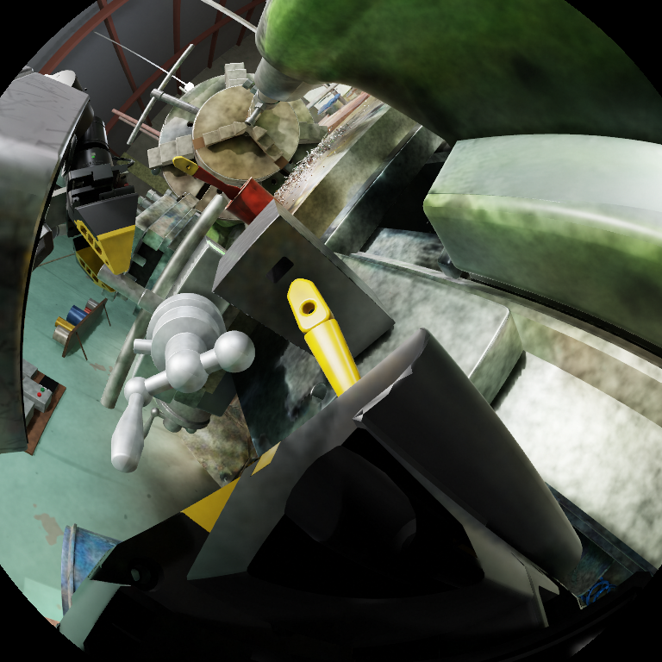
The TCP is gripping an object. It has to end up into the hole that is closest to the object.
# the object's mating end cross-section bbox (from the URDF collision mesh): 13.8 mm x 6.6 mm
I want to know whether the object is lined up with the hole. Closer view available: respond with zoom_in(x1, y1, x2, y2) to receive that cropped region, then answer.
zoom_in(200, 190, 380, 370)
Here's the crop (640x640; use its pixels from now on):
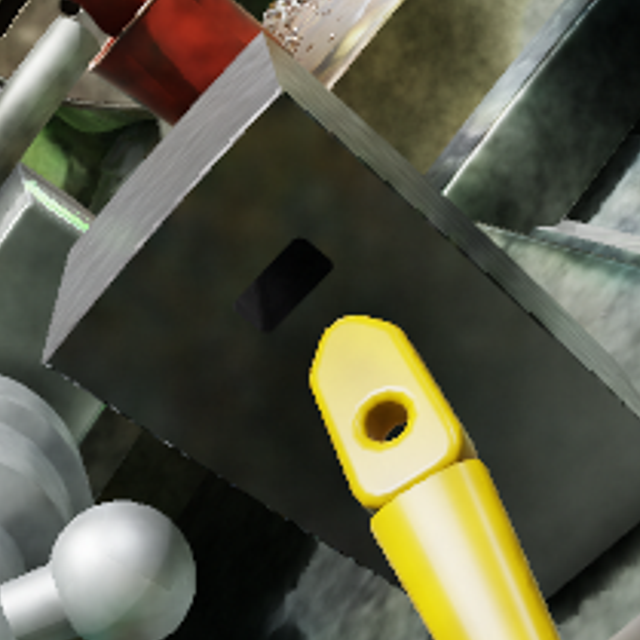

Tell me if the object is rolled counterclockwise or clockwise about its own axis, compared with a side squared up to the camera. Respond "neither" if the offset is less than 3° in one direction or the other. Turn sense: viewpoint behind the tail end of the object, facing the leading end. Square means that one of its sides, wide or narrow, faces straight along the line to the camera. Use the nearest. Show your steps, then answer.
Across its leading end, its midline runs from (325, 344) to (366, 318)
Square to the camera, that would run from (323, 342) to (368, 320)
So it's rolled about 8° counterclockwise
=> counterclockwise

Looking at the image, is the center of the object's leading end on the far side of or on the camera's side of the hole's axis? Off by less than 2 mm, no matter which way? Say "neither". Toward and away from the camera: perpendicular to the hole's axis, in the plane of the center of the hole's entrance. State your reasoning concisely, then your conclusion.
Leading end at (345, 331), hole at (282, 285)
Gap along the axis ≈ 18.5 mm
Pushed straight in, it lands at (327, 270)
Its miss has a component of 3.8 px towards the camera
Scale that way ≈ 6.43 px/mm
Offset = 3.8 / 6.43 = 0.6 mm
=> neither

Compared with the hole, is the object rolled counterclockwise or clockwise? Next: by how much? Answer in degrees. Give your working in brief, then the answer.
Across its leading end, its midline runs from (325, 344) to (366, 318)
Matched to the hole, that would run from (328, 347) to (363, 315)
So it's rolled about 16° clockwise
=> 16° clockwise

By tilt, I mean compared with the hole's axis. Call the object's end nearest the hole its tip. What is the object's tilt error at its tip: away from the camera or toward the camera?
The tip is off by 17° toward the camera.
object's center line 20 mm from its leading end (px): (404, 450)
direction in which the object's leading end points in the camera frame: [-0.40, -0.76, 0.51]
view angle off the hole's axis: 25°
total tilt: 19°
